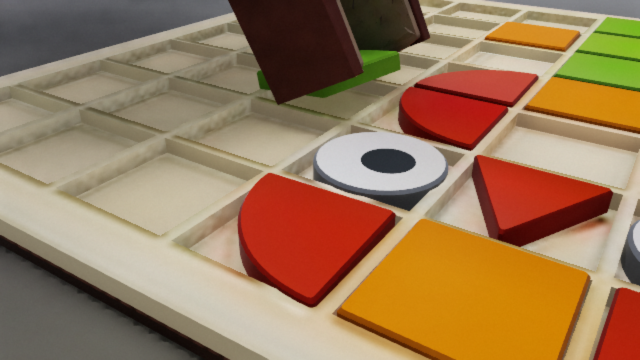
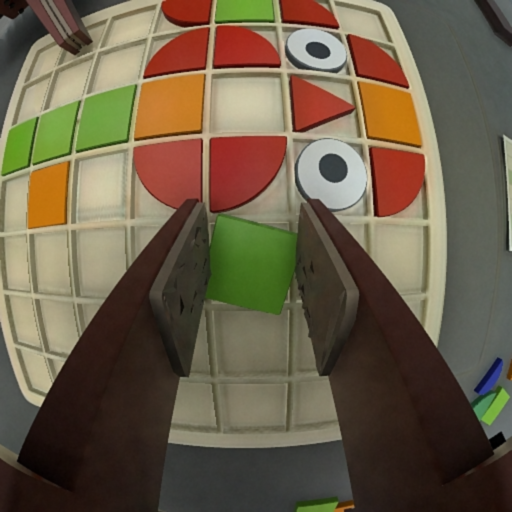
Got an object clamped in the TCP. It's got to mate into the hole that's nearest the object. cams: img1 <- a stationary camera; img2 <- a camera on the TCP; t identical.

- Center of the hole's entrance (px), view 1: (328, 91)
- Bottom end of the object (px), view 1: (329, 79)
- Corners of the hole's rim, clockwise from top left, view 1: (256, 96), (314, 69), (398, 87), (347, 119)
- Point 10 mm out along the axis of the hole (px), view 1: (329, 53)
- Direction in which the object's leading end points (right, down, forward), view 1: [0.15, 0.91, 0.38]
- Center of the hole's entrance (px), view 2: (249, 263)
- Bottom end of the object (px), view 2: (250, 264)
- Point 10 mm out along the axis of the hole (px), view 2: (249, 266)
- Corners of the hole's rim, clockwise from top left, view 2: (208, 222), (289, 221), (289, 303), (210, 304)
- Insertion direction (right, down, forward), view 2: [-0.02, -0.06, 1.00]
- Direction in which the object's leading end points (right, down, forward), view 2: [-0.02, -0.25, 0.97]
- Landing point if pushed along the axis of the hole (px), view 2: (250, 263)
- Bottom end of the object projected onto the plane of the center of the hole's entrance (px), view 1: (328, 92)
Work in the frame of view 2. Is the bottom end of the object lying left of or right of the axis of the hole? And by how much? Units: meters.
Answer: 0.0003 m right
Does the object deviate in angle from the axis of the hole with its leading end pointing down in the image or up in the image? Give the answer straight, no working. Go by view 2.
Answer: Up
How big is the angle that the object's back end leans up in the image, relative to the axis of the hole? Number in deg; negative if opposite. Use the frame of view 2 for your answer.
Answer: -11
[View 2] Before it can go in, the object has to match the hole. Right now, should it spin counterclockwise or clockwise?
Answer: counterclockwise
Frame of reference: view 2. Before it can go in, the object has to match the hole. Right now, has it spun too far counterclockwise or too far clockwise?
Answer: clockwise
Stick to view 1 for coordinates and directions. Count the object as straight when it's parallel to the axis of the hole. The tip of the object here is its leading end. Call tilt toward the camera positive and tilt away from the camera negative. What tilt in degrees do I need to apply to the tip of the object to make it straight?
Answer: -6°
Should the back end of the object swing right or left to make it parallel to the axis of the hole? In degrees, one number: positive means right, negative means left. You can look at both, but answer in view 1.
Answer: 9
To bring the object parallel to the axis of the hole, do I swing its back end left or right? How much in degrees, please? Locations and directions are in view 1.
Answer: 9 degrees right
